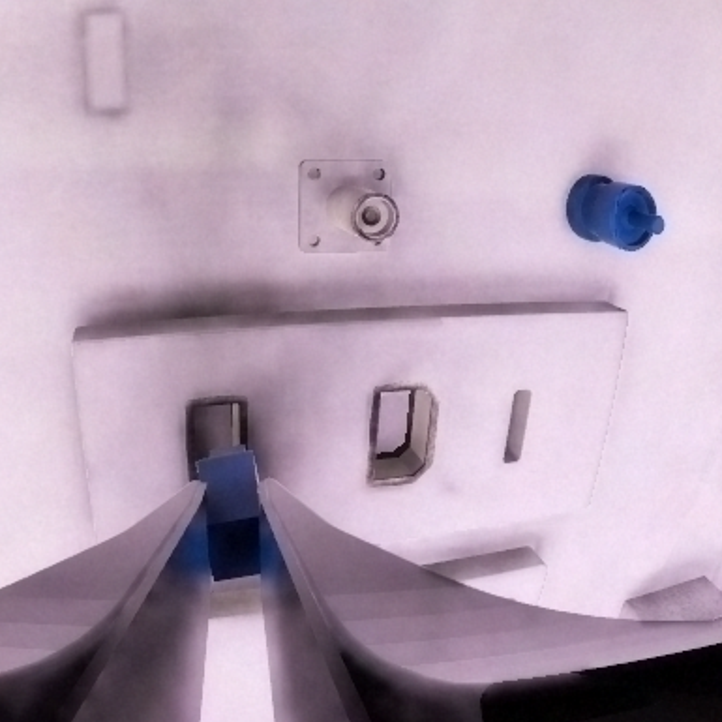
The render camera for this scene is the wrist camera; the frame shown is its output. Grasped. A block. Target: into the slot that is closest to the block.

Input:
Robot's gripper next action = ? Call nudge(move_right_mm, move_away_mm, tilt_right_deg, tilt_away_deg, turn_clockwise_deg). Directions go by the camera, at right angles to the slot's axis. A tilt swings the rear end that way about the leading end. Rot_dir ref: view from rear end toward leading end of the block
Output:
nudge(-1.1, -7.2, 5, 13, 9)
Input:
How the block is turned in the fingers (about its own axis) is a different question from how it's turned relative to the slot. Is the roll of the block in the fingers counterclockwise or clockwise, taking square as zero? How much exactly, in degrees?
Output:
9° counterclockwise
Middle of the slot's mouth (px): (218, 454)
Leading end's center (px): (235, 492)
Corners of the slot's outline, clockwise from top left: (192, 406), (239, 402), (241, 497), (198, 501)
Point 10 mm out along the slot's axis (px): (225, 480)
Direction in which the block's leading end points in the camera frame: [0.03, -0.21, 0.98]
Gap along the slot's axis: 3 mm
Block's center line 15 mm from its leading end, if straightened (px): (249, 537)
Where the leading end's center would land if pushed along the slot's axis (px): (233, 483)
